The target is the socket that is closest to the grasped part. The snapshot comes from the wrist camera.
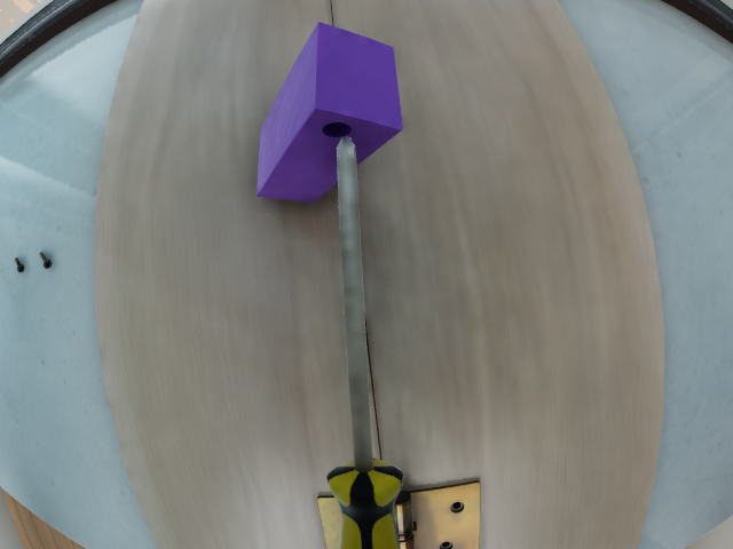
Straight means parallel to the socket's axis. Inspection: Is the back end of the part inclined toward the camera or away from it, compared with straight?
The back end is inclined 4° away from the camera.
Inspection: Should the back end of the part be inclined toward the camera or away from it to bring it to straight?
The back end should be inclined 4° toward the camera.
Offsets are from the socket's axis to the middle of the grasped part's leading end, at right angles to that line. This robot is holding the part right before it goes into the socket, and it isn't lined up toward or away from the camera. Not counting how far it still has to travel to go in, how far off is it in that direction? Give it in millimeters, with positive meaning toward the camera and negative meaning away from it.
+1.8 mm
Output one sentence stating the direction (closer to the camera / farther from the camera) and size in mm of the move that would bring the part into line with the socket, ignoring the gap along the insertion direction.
Move it 1.8 mm farther from the camera.
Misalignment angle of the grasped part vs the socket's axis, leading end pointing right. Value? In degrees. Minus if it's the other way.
-1
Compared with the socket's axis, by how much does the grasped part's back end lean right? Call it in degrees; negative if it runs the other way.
1
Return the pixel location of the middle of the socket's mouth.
x=336, y=130
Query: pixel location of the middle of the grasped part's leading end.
x=345, y=137
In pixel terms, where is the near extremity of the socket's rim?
x=336, y=122
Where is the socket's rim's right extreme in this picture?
x=351, y=129
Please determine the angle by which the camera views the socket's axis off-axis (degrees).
58 deg
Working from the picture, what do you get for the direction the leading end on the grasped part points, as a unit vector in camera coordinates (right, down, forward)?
[-0.05, -1.00, 0.05]
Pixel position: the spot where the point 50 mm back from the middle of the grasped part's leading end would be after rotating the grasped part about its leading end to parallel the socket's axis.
x=352, y=324
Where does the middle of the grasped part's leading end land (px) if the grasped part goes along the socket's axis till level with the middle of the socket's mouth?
x=345, y=126
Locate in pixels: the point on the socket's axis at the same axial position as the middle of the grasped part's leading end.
x=336, y=140
